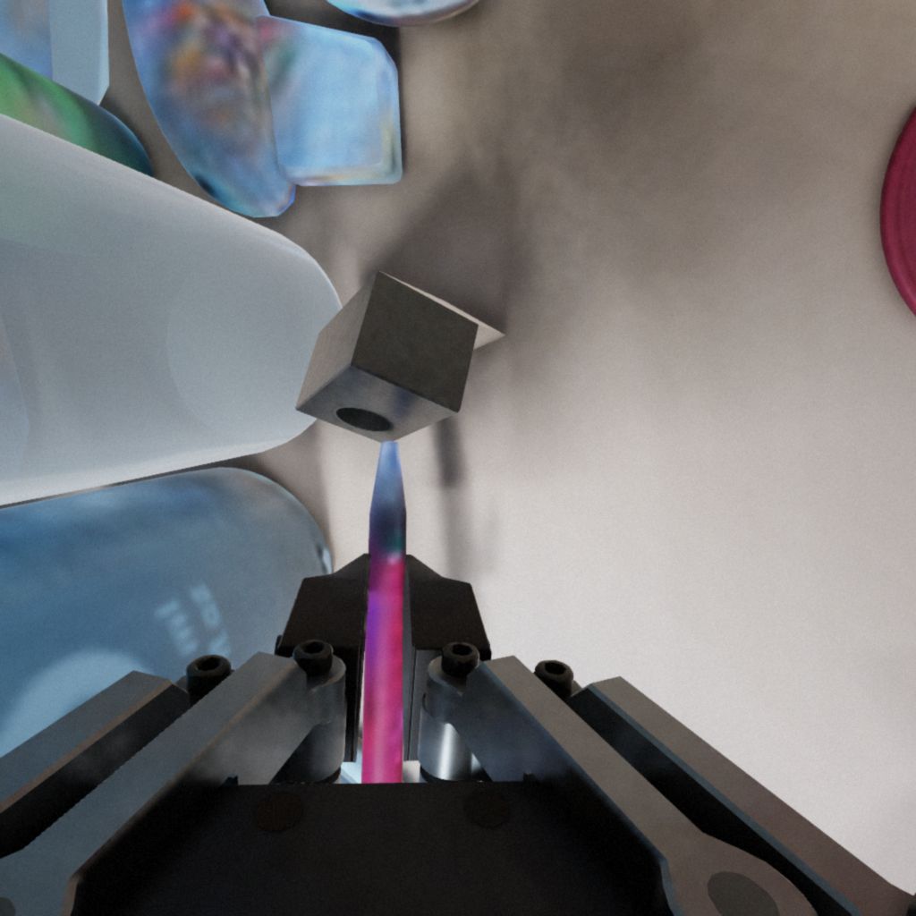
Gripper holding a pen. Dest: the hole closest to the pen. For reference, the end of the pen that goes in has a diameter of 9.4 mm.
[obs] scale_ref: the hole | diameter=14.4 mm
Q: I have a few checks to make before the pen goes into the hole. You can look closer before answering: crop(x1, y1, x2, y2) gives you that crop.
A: crop(300, 340, 500, 540)
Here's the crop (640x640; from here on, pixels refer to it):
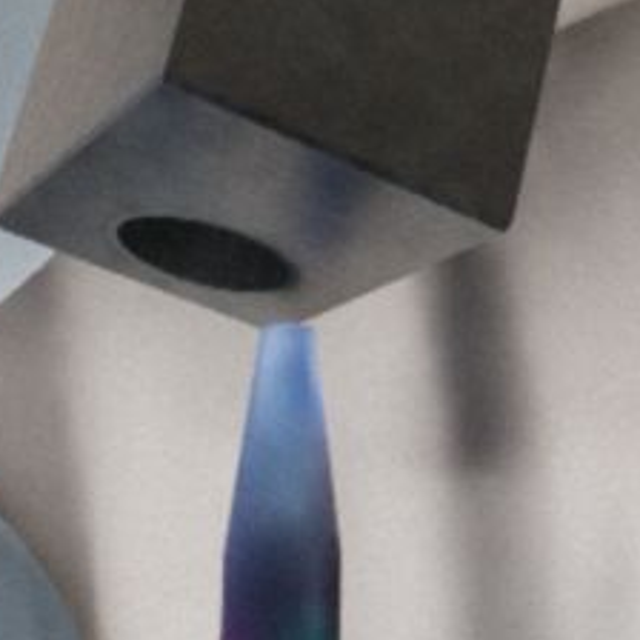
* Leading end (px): [287, 327]
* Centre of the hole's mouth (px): [204, 255]
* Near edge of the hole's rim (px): [210, 224]
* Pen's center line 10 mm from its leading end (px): [284, 449]
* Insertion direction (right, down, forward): [0.20, -0.93, 0.31]
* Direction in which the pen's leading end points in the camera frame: [0.01, -0.99, 0.12]
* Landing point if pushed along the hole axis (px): [298, 284]
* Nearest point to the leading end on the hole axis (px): [192, 298]
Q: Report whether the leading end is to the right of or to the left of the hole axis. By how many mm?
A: 8.0 mm right
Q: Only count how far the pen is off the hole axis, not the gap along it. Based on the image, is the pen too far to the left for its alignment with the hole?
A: No
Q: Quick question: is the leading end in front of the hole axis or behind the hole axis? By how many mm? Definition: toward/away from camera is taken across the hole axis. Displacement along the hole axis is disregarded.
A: 0.9 mm behind
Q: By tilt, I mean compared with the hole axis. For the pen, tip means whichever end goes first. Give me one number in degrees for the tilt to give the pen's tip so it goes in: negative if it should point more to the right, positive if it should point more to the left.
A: -13°
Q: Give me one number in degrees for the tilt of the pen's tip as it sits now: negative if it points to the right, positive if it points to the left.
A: +13°
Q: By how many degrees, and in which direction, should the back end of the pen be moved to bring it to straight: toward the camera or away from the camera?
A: 9°, toward the camera
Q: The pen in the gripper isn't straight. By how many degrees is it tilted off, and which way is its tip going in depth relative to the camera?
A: 9°, tip toward the camera
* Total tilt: 16°
